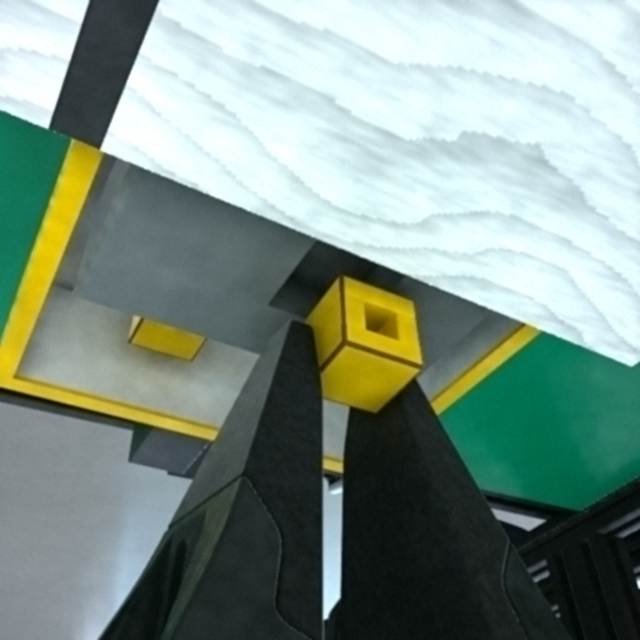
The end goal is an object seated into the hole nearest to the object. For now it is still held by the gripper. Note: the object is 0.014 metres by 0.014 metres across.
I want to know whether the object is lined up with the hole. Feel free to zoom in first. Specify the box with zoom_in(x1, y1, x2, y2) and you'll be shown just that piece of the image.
zoom_in(110, 120, 450, 460)
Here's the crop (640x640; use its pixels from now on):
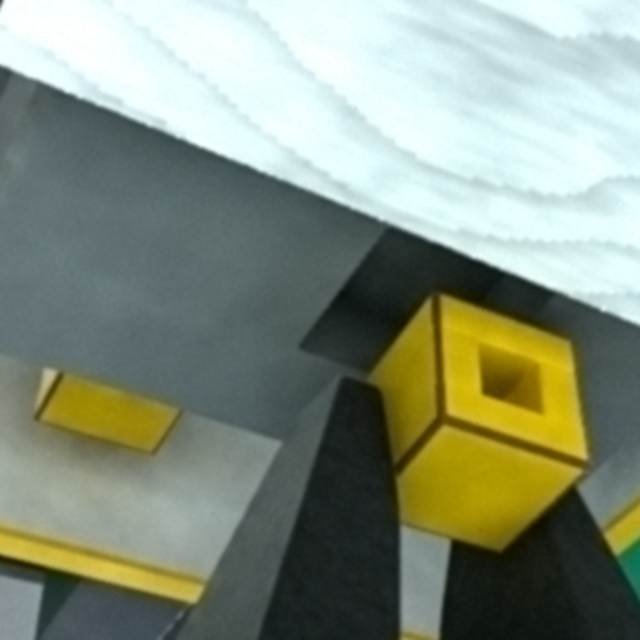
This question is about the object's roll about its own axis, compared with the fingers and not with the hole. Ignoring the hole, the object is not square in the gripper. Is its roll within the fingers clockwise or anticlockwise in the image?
Anticlockwise
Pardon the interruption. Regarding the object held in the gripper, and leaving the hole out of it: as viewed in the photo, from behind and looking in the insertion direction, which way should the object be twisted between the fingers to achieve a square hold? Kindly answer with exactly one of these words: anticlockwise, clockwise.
clockwise
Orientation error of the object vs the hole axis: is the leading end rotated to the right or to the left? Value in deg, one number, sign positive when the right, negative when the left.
+1
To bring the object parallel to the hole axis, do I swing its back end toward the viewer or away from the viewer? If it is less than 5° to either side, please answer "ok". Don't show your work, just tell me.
ok
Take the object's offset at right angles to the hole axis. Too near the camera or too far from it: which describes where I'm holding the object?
Too far from it.
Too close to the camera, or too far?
Too far.
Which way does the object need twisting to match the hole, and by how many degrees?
Clockwise, 2°
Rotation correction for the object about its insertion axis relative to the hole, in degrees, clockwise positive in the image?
+2
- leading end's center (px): [464, 362]
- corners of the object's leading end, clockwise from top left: [433, 286], [575, 338], [492, 429], [358, 386]
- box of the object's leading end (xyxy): [358, 286, 575, 429]
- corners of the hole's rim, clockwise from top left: [388, 225], [557, 293], [454, 403], [295, 348]
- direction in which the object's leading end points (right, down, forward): [-0.02, -0.75, 0.66]
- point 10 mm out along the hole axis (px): [430, 407]
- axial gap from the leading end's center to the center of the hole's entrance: 3.8 mm
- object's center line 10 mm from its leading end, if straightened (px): [473, 453]
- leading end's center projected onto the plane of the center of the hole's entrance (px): [461, 331]
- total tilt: 1°
